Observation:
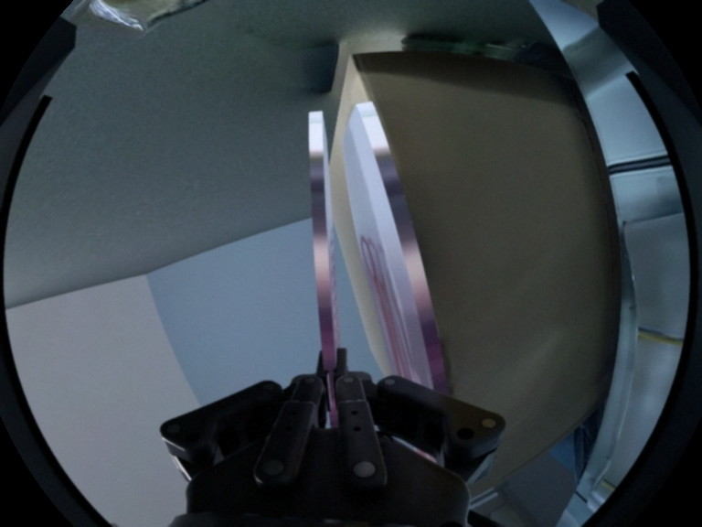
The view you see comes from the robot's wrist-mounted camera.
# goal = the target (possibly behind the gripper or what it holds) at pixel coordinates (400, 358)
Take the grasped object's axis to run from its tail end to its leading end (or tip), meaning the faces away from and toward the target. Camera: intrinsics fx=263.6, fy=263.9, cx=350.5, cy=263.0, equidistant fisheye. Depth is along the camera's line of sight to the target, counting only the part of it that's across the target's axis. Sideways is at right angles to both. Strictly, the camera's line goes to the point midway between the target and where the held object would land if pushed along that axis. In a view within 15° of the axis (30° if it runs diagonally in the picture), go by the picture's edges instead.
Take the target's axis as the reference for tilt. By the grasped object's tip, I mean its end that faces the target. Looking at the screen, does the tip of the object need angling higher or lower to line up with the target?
Higher
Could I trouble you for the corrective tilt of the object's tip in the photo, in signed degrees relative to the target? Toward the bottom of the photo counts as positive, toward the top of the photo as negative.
-13.9°
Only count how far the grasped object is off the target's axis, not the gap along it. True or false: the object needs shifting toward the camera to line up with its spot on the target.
True
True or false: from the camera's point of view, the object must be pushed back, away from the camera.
False
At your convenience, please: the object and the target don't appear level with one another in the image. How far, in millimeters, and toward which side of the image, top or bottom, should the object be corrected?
Toward the bottom, 22.0 mm
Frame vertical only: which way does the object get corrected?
Toward the bottom
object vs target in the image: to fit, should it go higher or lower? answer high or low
low
